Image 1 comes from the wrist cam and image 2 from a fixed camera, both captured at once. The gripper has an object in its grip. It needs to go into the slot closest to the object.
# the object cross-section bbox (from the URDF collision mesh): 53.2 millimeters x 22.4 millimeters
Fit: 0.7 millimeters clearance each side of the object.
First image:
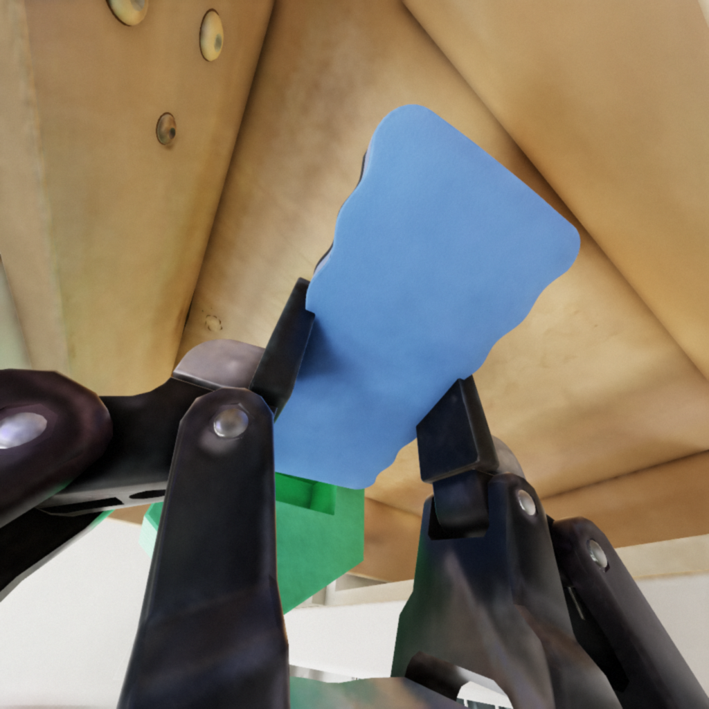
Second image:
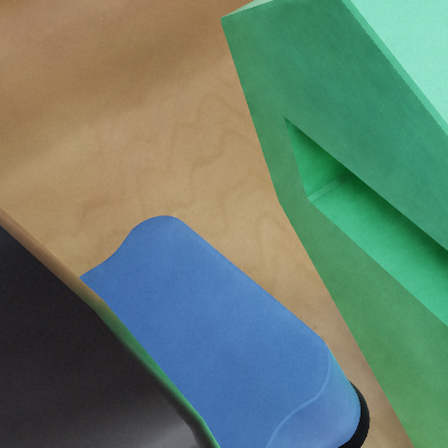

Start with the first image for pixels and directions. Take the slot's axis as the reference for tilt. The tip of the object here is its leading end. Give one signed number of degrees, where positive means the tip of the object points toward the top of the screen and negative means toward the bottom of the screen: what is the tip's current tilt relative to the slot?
-10
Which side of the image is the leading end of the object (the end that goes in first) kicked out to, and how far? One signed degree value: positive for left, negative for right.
-5°
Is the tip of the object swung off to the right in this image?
Yes.
